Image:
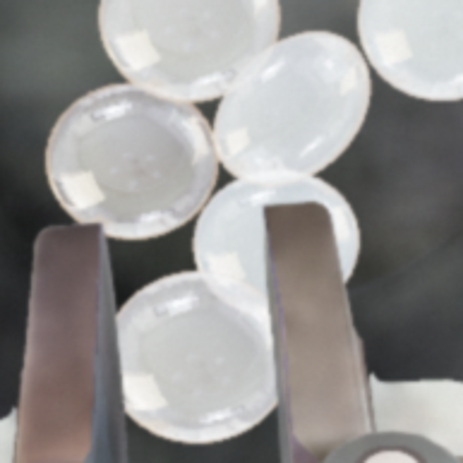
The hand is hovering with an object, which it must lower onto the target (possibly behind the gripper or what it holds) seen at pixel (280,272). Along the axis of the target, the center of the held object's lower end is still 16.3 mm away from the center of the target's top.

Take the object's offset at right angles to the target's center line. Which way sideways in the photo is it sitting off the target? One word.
left

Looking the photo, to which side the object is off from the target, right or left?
Left

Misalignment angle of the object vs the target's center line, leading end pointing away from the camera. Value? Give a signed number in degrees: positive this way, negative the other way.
7

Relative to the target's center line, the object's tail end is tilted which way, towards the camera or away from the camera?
Towards

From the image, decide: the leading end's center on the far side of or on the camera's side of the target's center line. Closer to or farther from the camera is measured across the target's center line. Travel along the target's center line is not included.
Camera's side

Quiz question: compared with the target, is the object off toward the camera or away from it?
Toward it

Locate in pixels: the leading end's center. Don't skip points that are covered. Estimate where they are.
(198,340)

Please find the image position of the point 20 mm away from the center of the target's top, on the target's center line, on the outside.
(293,383)

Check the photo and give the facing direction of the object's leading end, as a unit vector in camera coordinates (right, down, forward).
[-0.07, -0.43, 0.90]

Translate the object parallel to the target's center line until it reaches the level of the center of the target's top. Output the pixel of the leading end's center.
(193,251)

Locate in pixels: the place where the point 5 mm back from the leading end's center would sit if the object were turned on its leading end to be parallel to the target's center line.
(199,370)
